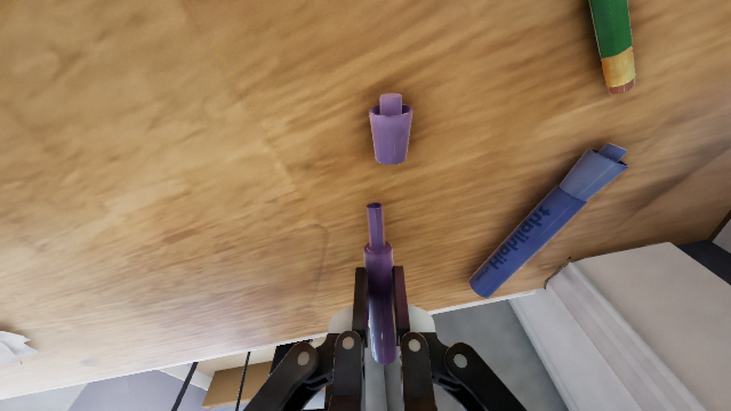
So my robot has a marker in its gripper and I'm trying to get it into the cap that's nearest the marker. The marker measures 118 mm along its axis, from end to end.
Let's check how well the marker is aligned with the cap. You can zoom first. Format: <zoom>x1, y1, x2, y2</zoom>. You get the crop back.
<zoom>300, 120, 430, 250</zoom>
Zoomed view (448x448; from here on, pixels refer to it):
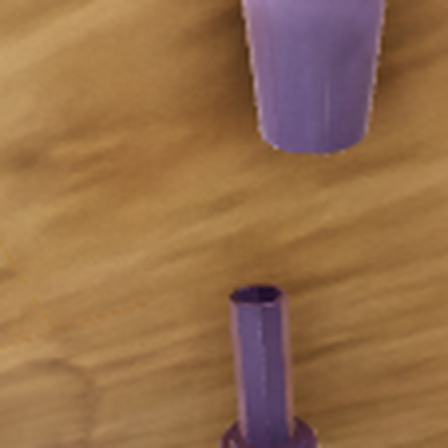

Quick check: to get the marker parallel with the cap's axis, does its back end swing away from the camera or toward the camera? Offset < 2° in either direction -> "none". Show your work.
Leading end at x=258, y=295
20 mm back along its center line: x=265, y=405
If it were straight, that would be at x=263, y=388
The difference has a component of 19.8 px toward the camera
At about 4.29 px/mm, that's 19.8 / 4.29 = 4.6 mm
Its back end leans asin(4.6 / 20) = 13° that way, so its leading end points away from the camera
So: Away

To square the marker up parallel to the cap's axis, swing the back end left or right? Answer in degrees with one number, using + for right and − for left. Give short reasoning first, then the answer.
Leading end at x=258, y=295
20 mm back along its center line: x=265, y=405
If it were straight, that would be at x=263, y=388
The difference has a component of 2.9 px right
At about 6.07 px/mm, that's 2.9 / 6.07 = 0.5 mm
Its back end leans asin(0.5 / 20) = 1° that way, so its leading end points left
So: -1

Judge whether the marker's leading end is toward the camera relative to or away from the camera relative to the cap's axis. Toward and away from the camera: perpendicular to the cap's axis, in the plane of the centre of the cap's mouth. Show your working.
Leading end at x=258, y=295, cap at x=314, y=130
Gap along the axis ≈ 24.8 mm
Pushed straight in, it lands at x=250, y=151
Its miss has a component of 18.8 px toward the camera
Scale that way ≈ 3.41 px/mm
Offset = 18.8 / 3.41 = 5.5 mm
So: Toward
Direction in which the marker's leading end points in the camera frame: [-0.08, -0.91, -0.41]
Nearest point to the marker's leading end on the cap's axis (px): x=314, y=272
